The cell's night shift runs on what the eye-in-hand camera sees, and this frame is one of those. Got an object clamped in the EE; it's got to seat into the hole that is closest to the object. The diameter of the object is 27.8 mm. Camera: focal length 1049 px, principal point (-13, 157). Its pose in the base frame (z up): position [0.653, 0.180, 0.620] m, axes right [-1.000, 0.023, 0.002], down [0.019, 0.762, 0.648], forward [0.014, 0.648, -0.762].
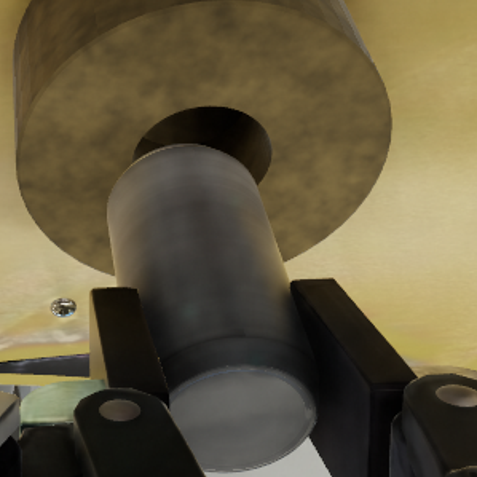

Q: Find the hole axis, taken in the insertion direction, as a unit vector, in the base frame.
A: [0.00, 0.00, -1.00]
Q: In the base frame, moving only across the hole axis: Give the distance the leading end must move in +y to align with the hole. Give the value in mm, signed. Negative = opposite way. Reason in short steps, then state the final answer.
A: Move right ≈ 5.7 mm, along [-0.97, -0.26, 0.00]
Move away from the camera ≈ 10.6 mm, along [-0.26, 0.97, 0.00]
y: 5.7 × -0.26 + 10.6 × 0.97 = 8.8 mm
Final answer: 8.8
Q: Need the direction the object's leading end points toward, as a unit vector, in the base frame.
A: [0.00, 0.08, -1.00]
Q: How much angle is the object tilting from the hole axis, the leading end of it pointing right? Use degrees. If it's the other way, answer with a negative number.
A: -1
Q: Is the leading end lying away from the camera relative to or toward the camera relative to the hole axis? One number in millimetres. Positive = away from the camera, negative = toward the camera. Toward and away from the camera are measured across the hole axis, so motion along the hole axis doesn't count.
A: -10.6
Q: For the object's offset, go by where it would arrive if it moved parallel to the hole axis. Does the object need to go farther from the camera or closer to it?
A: Farther from the camera, by 10.6 mm.
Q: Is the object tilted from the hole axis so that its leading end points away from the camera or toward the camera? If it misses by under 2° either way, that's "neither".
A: away
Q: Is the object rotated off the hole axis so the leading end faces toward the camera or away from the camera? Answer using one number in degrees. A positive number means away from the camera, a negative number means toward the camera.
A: 5
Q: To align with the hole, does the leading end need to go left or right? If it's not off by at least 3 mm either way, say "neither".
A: right
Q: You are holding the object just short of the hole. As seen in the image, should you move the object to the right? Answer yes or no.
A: Yes
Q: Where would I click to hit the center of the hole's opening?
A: (201, 161)
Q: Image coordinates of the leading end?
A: (179, 195)
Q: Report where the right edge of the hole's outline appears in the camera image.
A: (271, 146)
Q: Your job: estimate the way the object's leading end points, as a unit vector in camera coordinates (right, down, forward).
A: [0.00, -0.58, 0.81]
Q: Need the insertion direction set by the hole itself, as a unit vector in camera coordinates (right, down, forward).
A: [0.00, -0.65, 0.76]
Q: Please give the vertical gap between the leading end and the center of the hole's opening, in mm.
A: 19.8
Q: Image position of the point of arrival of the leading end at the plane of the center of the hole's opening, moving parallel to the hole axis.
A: (165, 128)
